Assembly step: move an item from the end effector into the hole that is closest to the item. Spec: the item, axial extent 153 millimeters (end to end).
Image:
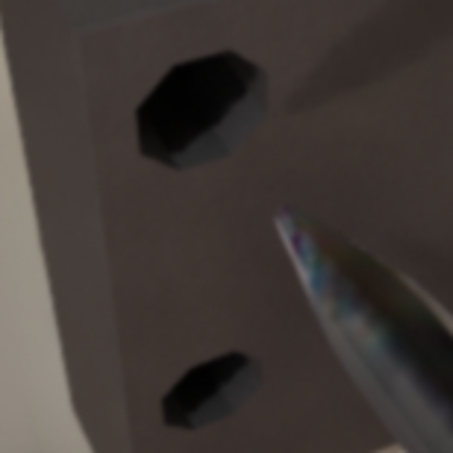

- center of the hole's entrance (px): [204, 112]
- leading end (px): [282, 210]
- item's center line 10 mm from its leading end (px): [347, 286]
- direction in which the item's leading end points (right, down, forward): [-0.53, -0.55, 0.65]
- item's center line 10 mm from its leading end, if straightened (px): [346, 301]
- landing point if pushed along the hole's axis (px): [228, 134]
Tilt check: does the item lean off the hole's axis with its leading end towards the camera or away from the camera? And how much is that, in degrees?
away, 7 deg
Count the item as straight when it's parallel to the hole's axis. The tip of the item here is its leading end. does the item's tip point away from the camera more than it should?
yes
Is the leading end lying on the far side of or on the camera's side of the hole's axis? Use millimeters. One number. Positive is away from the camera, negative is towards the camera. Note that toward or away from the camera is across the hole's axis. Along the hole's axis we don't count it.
3.6
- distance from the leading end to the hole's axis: 3.7 mm
